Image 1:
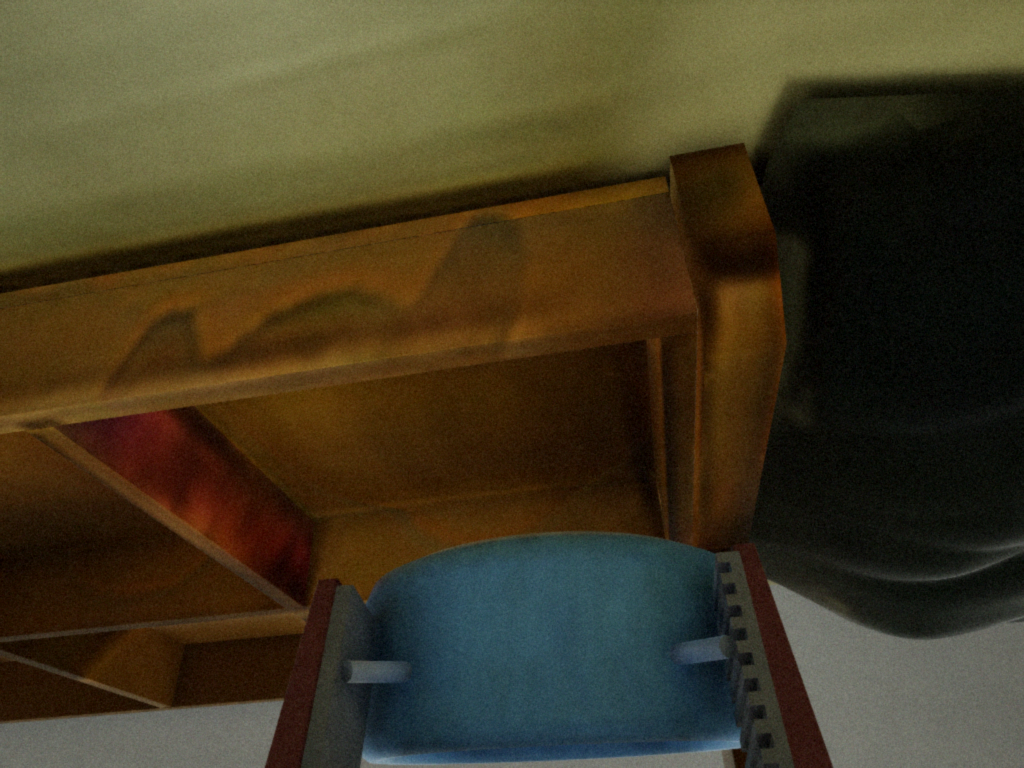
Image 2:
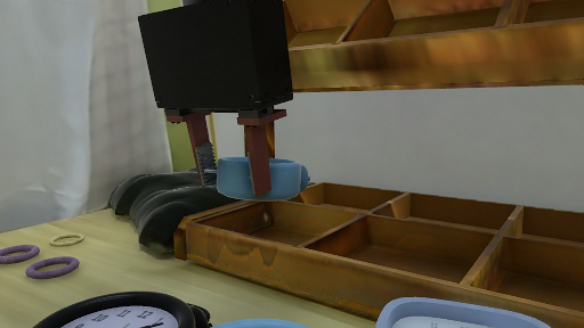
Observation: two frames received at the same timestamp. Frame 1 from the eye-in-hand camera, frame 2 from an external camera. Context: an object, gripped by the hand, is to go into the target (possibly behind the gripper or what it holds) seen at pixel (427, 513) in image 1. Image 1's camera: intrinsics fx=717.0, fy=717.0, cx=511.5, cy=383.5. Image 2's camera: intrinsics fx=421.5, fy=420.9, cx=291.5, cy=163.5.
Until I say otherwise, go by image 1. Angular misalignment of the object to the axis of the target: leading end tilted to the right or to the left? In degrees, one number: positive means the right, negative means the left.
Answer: -0.4

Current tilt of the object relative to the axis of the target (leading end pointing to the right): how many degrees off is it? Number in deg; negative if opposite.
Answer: -0.4

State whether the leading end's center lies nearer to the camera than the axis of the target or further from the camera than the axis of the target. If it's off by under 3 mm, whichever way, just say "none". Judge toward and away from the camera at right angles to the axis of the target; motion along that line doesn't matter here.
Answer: Nearer

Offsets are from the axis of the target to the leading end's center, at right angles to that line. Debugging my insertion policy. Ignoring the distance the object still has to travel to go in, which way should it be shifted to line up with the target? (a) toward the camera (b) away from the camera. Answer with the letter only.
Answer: b

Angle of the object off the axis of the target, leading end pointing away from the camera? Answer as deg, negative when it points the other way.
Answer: -5.6

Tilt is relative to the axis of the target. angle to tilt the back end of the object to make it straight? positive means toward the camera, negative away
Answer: +5.6°
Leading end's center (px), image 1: [551, 578]
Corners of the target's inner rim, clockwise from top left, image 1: [49, 426], [662, 336], [671, 569], [303, 607]
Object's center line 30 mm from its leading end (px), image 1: [560, 715]
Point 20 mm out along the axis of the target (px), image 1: [424, 589]
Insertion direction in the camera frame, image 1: [-0.03, -0.82, 0.57]
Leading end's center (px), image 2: [258, 195]
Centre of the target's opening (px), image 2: [280, 218]
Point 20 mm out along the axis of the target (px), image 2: [280, 199]
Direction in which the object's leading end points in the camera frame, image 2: [-0.06, 1.00, 0.08]
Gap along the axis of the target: 19.8 mm
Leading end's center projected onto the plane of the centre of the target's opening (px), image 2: [258, 213]
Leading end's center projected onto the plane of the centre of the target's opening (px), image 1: [546, 502]

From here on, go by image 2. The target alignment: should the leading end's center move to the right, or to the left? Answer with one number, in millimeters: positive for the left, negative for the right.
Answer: -22.9

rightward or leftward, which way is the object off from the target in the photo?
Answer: leftward
